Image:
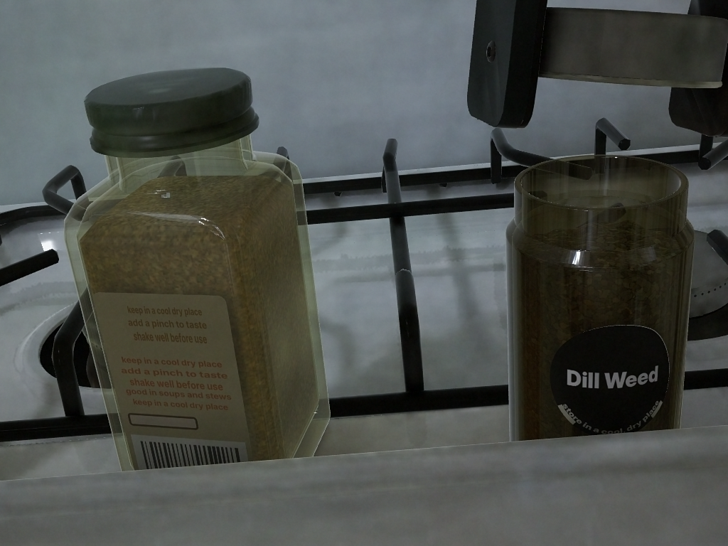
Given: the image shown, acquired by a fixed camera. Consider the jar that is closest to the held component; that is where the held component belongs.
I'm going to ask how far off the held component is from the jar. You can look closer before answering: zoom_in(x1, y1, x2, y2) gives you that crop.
zoom_in(378, 0, 728, 350)
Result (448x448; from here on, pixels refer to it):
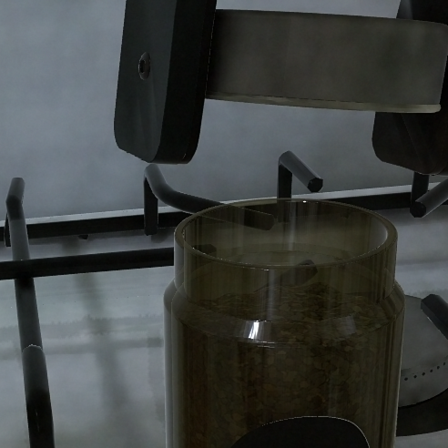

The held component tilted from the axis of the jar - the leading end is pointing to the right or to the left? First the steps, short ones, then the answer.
Leading end at (296, 101)
10 mm back along its center line: (304, 39)
If it were straight, that would be at (298, 40)
The difference has a component of 6.4 px to the right
At about 6.29 px/mm, that's 6.4 / 6.29 = 1.0 mm
Its tail end leans asin(1.0 / 10) = 6° that way, so its leading end points to the left
Answer: Left

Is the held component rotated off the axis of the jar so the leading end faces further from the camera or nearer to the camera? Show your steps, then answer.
Leading end at (296, 101)
10 mm back along its center line: (304, 39)
If it were straight, that would be at (298, 40)
The difference has a component of 2.0 px further from the camera
At about 1.09 px/mm, that's 2.0 / 1.09 = 1.8 mm
Its tail end leans asin(1.8 / 10) = 10° that way, so its leading end points nearer to the camera
Answer: Nearer

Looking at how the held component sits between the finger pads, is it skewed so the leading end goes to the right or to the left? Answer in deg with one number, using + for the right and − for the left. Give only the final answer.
0

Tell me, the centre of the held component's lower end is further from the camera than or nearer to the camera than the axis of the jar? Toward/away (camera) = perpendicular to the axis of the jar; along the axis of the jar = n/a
Nearer
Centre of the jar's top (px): (283, 230)
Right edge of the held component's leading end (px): (439, 111)
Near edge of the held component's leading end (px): (300, 107)
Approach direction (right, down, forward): [0.09, 0.91, 0.41]
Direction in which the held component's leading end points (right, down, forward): [-0.06, 0.96, 0.27]
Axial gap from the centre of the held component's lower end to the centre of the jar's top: 24.4 mm
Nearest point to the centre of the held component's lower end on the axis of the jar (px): (286, 95)
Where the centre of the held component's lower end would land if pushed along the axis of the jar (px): (292, 238)
